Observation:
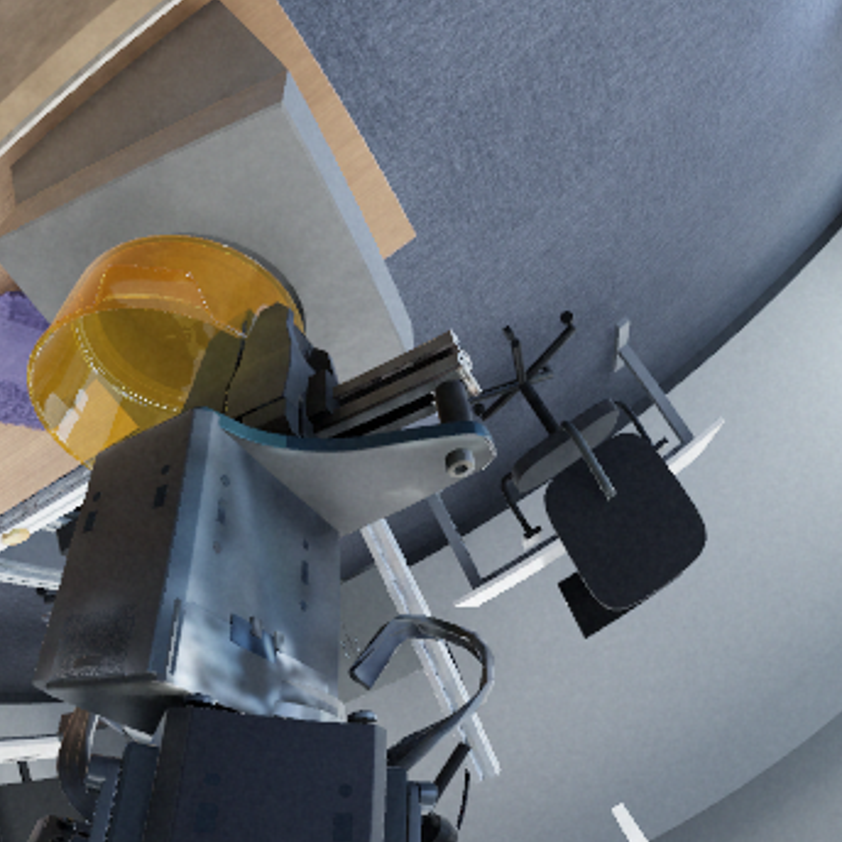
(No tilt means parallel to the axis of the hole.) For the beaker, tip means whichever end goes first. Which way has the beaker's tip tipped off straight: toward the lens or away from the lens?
Away from the lens, by 2°.
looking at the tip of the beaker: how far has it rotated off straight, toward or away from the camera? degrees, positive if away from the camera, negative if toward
+2°
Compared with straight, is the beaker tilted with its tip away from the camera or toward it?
It's tilted with its tip away from the camera.
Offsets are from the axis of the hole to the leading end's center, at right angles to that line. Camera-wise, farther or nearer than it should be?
Nearer
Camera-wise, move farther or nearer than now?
Farther
